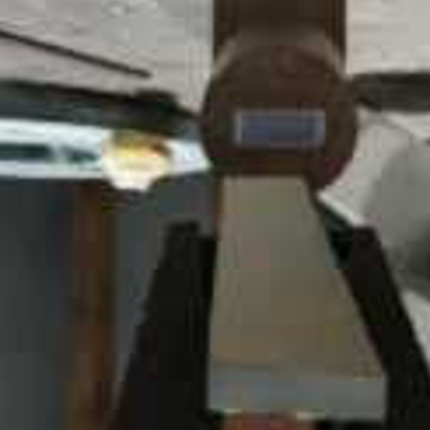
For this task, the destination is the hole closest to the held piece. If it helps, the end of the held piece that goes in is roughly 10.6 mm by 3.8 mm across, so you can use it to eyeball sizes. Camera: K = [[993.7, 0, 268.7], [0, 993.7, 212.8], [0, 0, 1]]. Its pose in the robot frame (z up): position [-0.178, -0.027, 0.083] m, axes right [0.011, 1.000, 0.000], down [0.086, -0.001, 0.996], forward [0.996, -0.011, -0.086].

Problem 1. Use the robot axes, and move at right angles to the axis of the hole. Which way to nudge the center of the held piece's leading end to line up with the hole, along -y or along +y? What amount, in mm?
+y, 2 mm
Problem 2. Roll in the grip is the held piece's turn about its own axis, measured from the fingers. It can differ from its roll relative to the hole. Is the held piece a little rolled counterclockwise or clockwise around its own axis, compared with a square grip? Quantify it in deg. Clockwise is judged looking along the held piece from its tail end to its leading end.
0°
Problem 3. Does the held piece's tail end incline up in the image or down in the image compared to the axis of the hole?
up
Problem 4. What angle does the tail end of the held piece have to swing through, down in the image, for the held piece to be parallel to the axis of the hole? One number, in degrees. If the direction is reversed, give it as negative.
2
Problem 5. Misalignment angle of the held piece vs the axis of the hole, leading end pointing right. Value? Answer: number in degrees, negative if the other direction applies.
-3
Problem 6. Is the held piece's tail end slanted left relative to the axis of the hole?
no
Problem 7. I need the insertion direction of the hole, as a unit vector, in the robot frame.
[0.91, 0.00, -0.41]
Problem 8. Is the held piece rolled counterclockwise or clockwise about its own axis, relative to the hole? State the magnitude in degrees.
clockwise, 1°
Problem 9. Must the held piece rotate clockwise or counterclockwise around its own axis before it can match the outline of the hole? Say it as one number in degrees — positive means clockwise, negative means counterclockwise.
-1
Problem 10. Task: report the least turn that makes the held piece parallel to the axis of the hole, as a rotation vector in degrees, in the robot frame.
[1, 2, 3]
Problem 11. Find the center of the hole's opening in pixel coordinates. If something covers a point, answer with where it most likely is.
[278, 127]
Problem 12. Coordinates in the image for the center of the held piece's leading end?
[262, 192]
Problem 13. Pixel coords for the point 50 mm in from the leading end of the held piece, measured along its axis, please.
[293, 381]
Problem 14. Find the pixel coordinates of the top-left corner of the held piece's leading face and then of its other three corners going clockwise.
[222, 176], [302, 176], [301, 207], [222, 207]
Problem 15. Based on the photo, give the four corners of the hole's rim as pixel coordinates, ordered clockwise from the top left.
[240, 112], [317, 112], [317, 143], [240, 142]
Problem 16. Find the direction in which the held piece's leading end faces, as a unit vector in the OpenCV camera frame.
[-0.05, -0.29, 0.96]
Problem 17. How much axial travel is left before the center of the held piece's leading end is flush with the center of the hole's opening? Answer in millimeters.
Hard to tell when looking along the axis: probably 25 to 40 mm. A side view would help.
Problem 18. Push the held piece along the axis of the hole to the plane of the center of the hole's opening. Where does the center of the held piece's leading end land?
[265, 129]
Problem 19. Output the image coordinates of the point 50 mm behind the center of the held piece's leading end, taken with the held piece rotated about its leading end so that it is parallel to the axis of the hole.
[250, 408]
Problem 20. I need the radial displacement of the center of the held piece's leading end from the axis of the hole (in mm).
2 mm
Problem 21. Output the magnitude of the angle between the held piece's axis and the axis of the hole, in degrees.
4°
